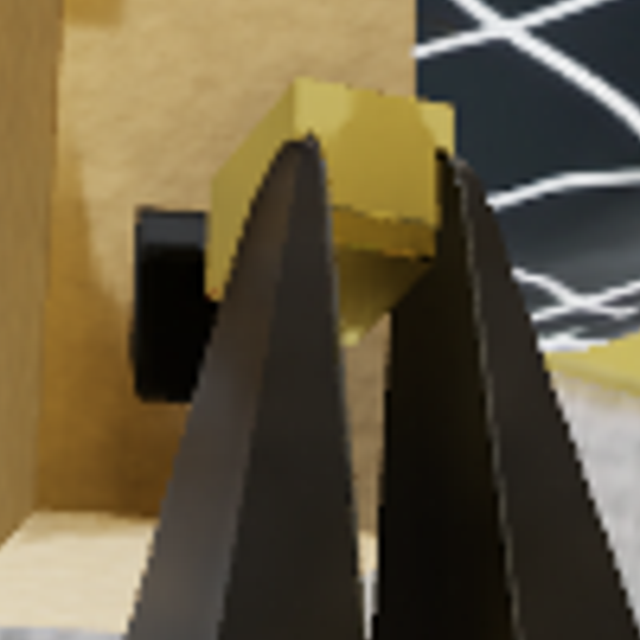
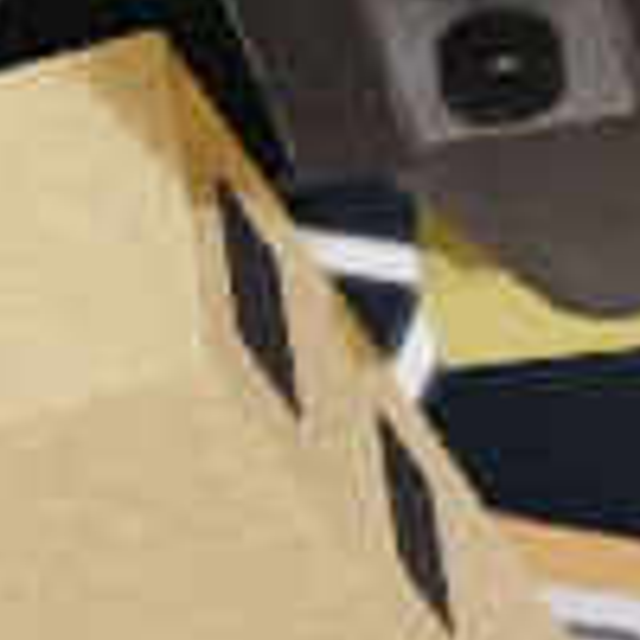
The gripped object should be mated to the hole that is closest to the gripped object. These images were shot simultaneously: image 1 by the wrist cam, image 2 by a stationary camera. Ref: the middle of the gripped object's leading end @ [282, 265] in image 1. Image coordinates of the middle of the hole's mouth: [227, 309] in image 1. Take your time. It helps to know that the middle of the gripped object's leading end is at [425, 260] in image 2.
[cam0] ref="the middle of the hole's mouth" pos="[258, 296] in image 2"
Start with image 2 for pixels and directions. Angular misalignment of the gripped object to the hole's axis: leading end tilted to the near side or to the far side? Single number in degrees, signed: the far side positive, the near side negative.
-2.7

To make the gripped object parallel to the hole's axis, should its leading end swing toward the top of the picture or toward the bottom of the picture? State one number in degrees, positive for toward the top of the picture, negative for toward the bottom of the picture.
-8.2

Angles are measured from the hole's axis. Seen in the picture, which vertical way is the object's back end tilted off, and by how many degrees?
Down, 8.2°

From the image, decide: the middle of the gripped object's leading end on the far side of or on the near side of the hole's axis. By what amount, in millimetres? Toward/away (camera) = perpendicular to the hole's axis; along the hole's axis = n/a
Near side, 0.4 mm
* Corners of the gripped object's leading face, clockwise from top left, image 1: [210, 178], [356, 205], [356, 352], [205, 328]
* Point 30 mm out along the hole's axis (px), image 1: [408, 114]
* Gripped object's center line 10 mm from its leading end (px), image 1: [361, 181]
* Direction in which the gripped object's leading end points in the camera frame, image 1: [-0.40, 0.47, 0.79]
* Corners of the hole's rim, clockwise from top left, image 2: [216, 175], [276, 262], [299, 417], [239, 332]
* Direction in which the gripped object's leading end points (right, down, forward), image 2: [-0.93, 0.13, 0.35]
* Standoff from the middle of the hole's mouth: 8.5 mm
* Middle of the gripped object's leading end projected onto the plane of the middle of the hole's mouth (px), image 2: [258, 304]
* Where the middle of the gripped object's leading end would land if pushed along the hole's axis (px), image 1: [237, 313]
